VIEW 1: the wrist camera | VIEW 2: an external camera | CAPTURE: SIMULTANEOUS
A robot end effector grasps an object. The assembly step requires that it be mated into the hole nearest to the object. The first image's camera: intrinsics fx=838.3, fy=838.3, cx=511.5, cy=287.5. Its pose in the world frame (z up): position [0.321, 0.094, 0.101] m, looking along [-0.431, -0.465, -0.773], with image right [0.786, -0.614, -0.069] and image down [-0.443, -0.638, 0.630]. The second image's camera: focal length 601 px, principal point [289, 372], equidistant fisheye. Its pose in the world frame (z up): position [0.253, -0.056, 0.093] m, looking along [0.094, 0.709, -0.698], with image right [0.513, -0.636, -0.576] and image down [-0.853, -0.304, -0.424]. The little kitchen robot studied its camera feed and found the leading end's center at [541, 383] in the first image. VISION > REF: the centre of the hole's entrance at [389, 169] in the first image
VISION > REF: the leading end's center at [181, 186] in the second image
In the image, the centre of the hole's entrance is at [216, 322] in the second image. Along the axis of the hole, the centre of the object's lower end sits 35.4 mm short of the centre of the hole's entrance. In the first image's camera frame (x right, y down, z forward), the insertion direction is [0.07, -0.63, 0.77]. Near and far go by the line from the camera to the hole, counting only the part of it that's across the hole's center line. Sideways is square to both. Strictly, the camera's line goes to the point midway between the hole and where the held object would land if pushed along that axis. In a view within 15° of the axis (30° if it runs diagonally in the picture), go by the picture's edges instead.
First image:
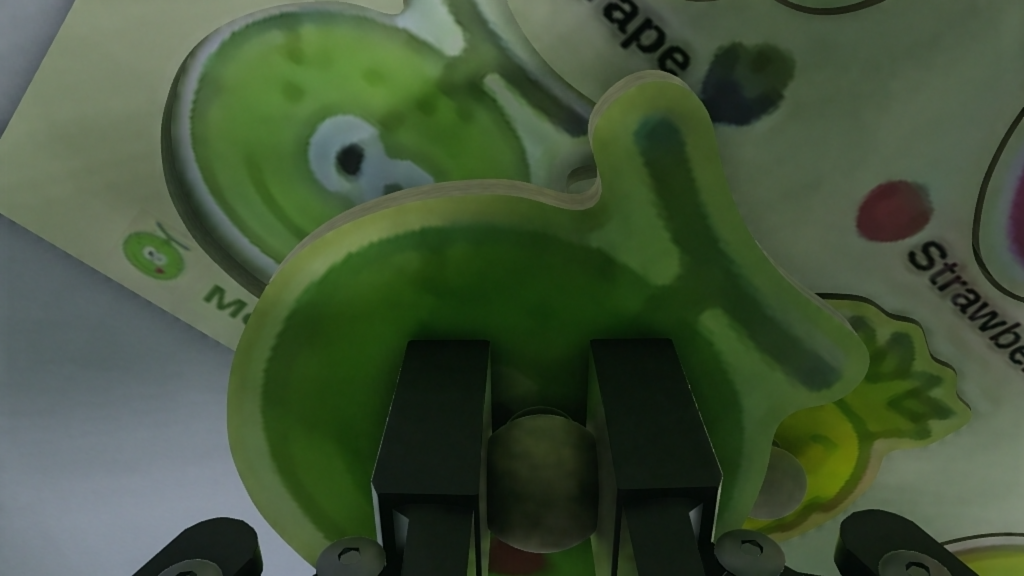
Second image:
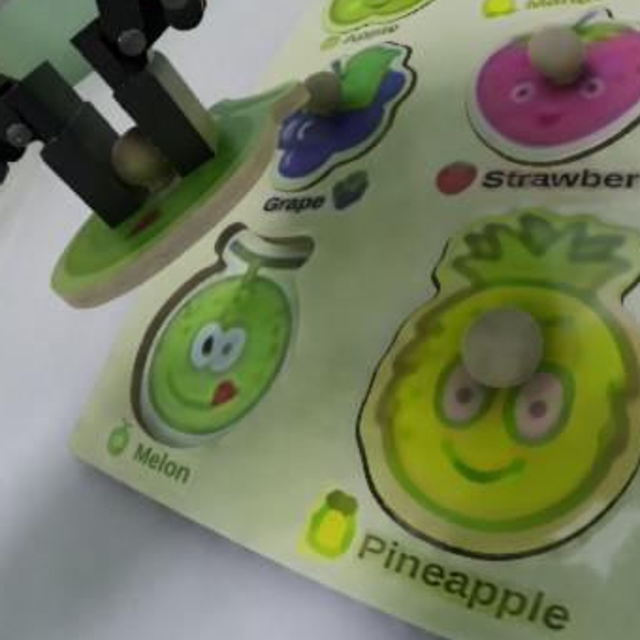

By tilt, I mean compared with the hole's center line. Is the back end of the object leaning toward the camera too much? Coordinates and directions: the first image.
Yes

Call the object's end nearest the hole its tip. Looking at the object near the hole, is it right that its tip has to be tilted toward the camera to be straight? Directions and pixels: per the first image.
Yes

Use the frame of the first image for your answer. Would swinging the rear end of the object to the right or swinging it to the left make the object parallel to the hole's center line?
Left

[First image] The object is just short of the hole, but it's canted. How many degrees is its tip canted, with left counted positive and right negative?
+2°
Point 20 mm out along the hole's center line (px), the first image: [357, 262]
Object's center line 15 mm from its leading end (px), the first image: [547, 483]
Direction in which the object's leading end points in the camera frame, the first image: [0.00, -0.45, 0.89]
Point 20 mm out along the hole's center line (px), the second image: [158, 280]
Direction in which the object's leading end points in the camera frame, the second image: [0.54, 0.61, 0.58]
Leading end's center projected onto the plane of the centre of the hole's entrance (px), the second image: [287, 280]
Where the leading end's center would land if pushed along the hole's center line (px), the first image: [552, 189]

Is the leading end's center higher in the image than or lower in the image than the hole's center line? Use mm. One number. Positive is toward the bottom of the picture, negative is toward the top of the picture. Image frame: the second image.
-18

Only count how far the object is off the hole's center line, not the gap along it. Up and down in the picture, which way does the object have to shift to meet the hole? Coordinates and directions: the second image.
Down
